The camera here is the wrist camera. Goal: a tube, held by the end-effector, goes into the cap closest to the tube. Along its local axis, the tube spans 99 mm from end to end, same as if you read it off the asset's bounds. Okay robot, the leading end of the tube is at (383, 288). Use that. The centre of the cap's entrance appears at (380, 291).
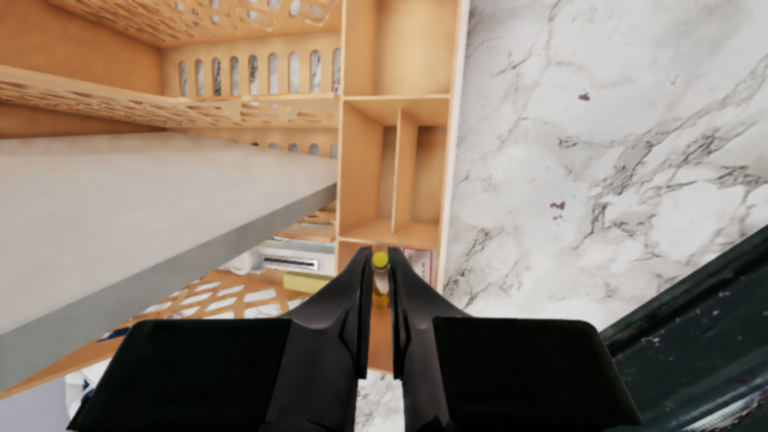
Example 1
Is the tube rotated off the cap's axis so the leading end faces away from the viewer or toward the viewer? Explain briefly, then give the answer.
Leading end at (383, 288)
50 mm back along its center line: (382, 277)
If it were straight, that would be at (386, 260)
The difference has a component of 17.0 px toward the viewer
At about 1.44 px/mm, that's 17.0 / 1.44 = 11.8 mm
Its back end leans asin(11.8 / 50) = 14° that way, so its leading end points away from the viewer
=> away
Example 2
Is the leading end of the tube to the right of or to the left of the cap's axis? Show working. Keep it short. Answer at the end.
Leading end at (383, 288), cap at (380, 291)
Gap along the axis ≈ 4.9 mm
Pushed straight in, it lands at (383, 291)
Its miss has a component of 3.3 px to the right
Scale that way ≈ 1.24 px/mm
Offset = 3.3 / 1.24 = 2.7 mm
=> right
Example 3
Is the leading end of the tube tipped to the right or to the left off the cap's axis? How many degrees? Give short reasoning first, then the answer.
Leading end at (383, 288)
50 mm back along its center line: (382, 277)
If it were straight, that would be at (386, 260)
The difference has a component of 2.6 px to the left
At about 1.57 px/mm, that's 2.6 / 1.57 = 1.7 mm
Its back end leans asin(1.7 / 50) = 2° that way, so its leading end points to the right
=> right, 2°
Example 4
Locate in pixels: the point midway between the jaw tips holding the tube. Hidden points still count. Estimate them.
(381, 242)
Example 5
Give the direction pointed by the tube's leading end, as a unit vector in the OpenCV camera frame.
[0.02, 0.38, 0.92]
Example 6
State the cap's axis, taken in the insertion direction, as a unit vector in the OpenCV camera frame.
[-0.04, 0.59, 0.81]
